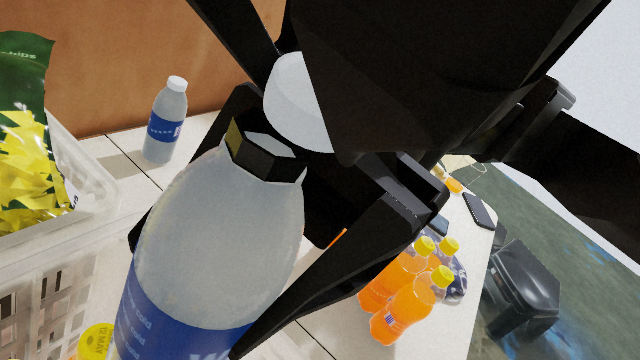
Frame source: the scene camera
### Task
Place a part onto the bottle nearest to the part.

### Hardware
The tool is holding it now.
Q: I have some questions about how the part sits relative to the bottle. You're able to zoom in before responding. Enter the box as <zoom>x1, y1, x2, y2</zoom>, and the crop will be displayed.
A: <zoom>190, 40, 400, 250</zoom>
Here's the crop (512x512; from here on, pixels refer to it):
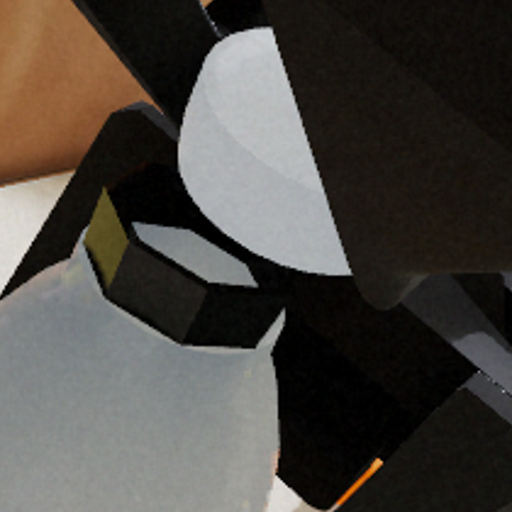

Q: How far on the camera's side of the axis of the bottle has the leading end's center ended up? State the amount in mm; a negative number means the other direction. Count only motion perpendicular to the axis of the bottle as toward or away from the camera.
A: -8.2

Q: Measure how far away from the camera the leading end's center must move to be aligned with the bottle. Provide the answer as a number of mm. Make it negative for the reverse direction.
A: -8.2

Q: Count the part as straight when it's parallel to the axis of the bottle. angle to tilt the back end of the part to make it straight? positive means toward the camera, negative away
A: -12°

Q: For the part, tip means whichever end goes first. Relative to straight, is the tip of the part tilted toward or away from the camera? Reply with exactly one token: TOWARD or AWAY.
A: AWAY

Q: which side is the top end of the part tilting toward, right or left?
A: left

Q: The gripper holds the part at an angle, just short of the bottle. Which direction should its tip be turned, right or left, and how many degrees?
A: Left, 4 degrees

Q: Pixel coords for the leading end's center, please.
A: [299, 182]

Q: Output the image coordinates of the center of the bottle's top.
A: [212, 225]

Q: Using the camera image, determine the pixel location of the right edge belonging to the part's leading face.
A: [411, 236]

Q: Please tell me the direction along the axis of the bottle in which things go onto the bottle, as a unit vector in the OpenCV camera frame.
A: [-0.45, 0.71, 0.54]

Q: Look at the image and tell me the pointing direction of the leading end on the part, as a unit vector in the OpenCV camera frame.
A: [-0.35, 0.61, 0.71]

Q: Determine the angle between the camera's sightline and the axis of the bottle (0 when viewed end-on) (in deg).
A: 60 deg

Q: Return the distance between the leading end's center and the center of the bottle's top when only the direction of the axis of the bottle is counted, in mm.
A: 6.2 mm

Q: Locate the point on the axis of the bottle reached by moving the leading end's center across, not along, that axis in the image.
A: [234, 182]

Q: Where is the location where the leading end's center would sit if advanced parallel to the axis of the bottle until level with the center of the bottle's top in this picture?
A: [276, 223]
